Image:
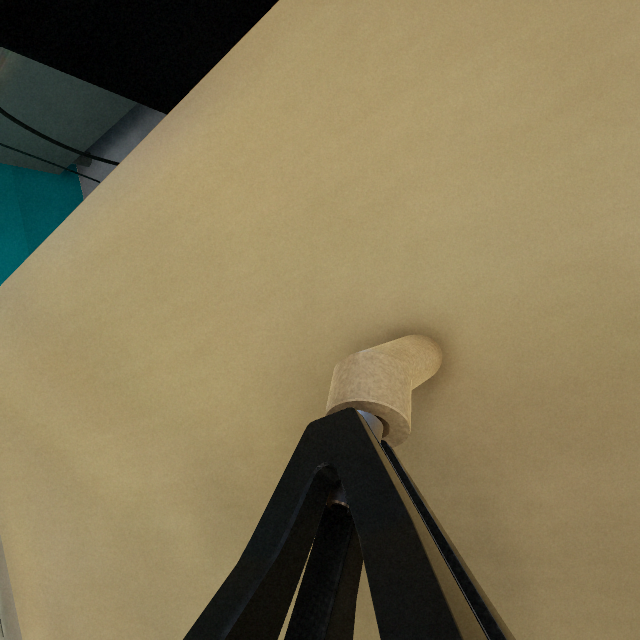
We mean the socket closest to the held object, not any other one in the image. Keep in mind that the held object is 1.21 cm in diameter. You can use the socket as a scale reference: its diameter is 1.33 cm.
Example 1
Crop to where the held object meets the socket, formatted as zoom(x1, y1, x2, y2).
zoom(280, 300, 520, 540)
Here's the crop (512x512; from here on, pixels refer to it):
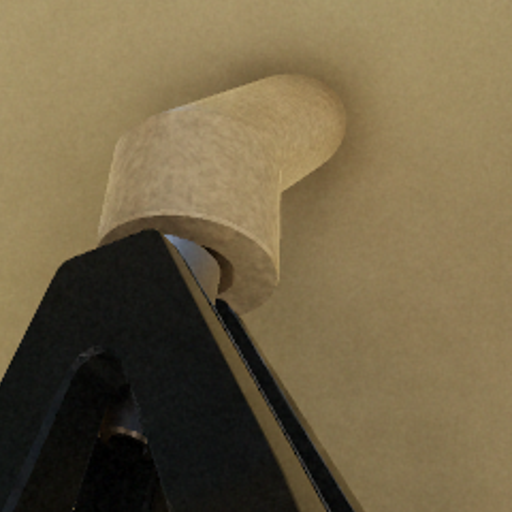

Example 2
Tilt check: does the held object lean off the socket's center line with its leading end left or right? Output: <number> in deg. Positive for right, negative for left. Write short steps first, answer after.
Leading end at (173, 257)
20 mm back along its center line: (134, 414)
If it were straight, that would be at (154, 415)
The difference has a component of 19.9 px left
At about 9.35 px/mm, that's 19.9 / 9.35 = 2.1 mm
Its back end leans asin(2.1 / 20) = 6° that way, so its leading end points right
Answer: 6

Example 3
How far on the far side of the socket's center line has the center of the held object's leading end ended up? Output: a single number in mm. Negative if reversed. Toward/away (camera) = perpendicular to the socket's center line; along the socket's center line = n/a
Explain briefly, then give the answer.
Leading end at (173, 257), socket at (184, 271)
Gap along the axis ≈ 2.7 mm
Pushed straight in, it lands at (175, 239)
Its miss has a component of 29.9 px to the near side
Scale that way ≈ 4.45 px/mm
Offset = 29.9 / 4.45 = 6.7 mm
Answer: -6.7

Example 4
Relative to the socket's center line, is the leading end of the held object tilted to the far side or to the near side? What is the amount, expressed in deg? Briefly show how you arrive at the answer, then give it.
Leading end at (173, 257)
20 mm back along its center line: (134, 414)
If it were straight, that would be at (154, 415)
The difference has a component of 3.6 px to the far side
At about 4.15 px/mm, that's 3.6 / 4.15 = 0.9 mm
Its back end leans asin(0.9 / 20) = 3° that way, so its leading end points to the near side
Answer: Near side, 3 deg

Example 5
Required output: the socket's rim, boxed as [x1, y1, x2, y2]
[134, 241, 235, 298]

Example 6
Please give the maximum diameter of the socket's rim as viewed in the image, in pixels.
102 px

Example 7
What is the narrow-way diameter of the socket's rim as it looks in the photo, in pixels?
56 px

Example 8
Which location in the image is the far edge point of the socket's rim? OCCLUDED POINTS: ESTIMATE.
(180, 298)

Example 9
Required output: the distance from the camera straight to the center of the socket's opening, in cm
11.7 cm

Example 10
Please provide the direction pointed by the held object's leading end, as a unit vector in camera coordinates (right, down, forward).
[0.28, -0.68, 0.68]

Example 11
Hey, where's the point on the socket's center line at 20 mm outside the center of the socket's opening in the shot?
(167, 420)
